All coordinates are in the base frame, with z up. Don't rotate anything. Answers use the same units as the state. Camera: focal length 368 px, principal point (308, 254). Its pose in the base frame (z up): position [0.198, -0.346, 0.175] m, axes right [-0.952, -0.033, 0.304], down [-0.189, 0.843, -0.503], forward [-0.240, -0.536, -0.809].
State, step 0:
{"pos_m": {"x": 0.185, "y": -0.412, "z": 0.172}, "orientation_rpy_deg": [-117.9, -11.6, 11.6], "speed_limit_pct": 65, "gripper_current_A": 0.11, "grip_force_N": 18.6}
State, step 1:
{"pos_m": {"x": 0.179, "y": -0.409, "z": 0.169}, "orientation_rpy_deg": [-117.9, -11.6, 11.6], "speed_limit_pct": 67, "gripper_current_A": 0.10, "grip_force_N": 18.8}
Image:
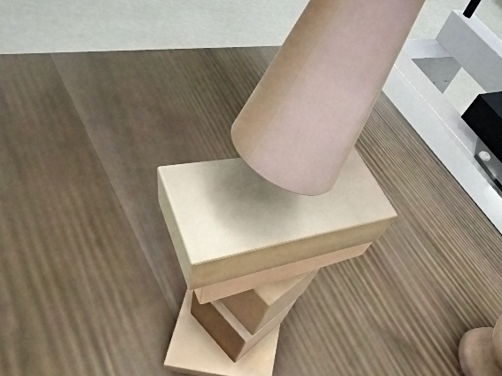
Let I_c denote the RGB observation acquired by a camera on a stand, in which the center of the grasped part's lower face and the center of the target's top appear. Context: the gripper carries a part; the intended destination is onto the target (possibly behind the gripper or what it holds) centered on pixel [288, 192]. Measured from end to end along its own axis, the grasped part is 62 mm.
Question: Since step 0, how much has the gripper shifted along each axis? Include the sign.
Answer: {"x": -0.006, "y": 0.003, "z": -0.003}
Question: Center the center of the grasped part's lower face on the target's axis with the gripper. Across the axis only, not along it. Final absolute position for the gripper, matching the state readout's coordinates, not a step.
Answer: {"x": 0.173, "y": -0.419, "z": 0.169}
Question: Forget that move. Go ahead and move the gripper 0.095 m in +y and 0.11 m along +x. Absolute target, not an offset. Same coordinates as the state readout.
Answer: {"x": 0.289, "y": -0.314, "z": 0.169}
